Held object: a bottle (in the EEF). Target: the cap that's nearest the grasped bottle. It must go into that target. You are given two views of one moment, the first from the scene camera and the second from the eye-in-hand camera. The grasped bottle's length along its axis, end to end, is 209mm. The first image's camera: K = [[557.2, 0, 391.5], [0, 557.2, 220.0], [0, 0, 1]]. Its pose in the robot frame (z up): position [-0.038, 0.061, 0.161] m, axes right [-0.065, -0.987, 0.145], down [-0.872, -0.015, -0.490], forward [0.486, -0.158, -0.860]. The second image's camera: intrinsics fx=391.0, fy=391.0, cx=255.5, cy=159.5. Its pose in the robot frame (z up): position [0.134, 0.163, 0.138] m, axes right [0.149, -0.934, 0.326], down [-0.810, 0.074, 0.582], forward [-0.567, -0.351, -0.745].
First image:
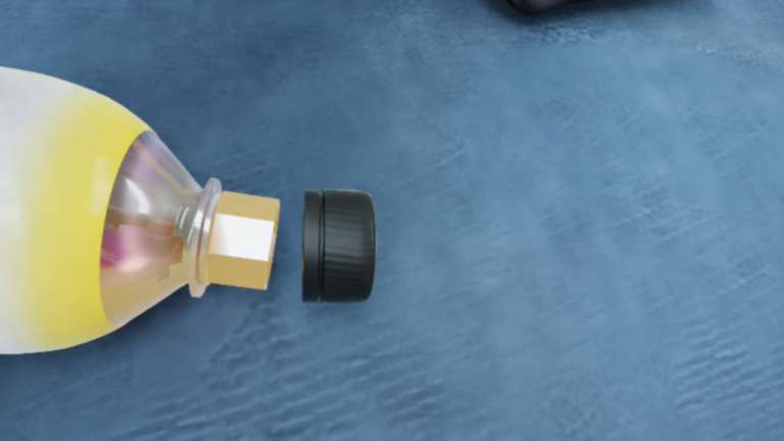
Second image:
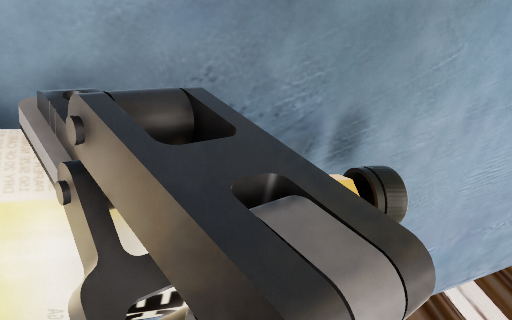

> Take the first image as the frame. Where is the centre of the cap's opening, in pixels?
x=302, y=245
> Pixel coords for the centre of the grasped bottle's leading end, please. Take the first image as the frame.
x=272, y=245
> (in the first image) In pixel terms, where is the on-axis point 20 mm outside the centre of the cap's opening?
x=221, y=245
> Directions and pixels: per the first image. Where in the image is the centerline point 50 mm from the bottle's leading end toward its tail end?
x=61, y=217
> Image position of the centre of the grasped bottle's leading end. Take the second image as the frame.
x=342, y=201
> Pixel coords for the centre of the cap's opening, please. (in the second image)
x=356, y=199
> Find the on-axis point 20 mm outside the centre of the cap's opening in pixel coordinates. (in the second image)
x=317, y=205
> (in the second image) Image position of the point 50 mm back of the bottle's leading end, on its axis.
x=239, y=210
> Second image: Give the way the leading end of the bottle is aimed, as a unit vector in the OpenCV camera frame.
[0.89, -0.02, 0.46]
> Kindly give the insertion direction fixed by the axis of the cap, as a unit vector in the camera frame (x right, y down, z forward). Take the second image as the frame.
[0.93, -0.08, 0.35]
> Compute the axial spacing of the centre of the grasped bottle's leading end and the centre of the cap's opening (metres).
0.007 m
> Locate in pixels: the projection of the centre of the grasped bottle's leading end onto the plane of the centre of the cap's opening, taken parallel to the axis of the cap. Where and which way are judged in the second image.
x=356, y=199
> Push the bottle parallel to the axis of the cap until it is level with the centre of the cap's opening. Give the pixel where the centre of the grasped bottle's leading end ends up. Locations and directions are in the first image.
x=302, y=245
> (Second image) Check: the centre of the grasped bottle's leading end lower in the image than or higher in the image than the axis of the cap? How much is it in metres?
0.000 m
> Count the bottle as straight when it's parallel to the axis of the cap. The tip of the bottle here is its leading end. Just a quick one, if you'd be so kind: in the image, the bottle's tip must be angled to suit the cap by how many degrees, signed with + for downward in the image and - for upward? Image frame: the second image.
-2°
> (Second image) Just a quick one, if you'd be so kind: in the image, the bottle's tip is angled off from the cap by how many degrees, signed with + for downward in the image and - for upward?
+2°
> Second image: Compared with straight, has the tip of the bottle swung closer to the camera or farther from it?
farther
